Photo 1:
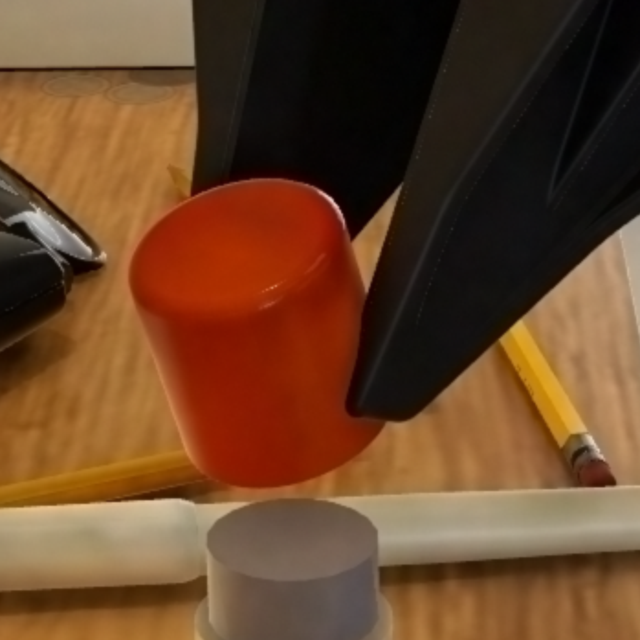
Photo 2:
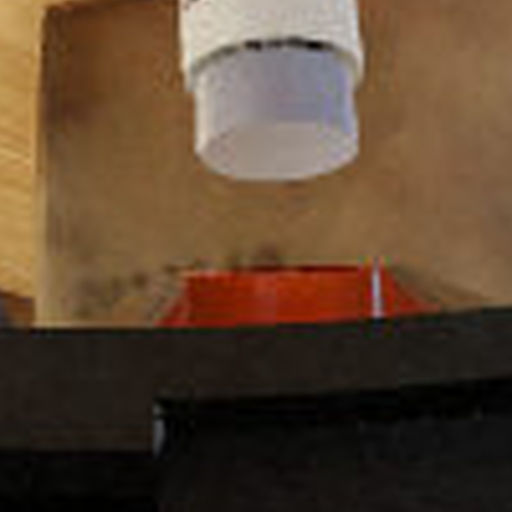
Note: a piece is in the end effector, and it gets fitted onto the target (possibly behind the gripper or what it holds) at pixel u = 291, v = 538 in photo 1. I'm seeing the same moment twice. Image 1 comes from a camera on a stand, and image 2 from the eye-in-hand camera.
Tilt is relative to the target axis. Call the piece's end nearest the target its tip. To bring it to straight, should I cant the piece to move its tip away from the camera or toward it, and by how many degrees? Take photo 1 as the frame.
Tip toward the camera, 13°

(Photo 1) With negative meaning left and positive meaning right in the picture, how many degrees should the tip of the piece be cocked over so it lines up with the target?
-14°
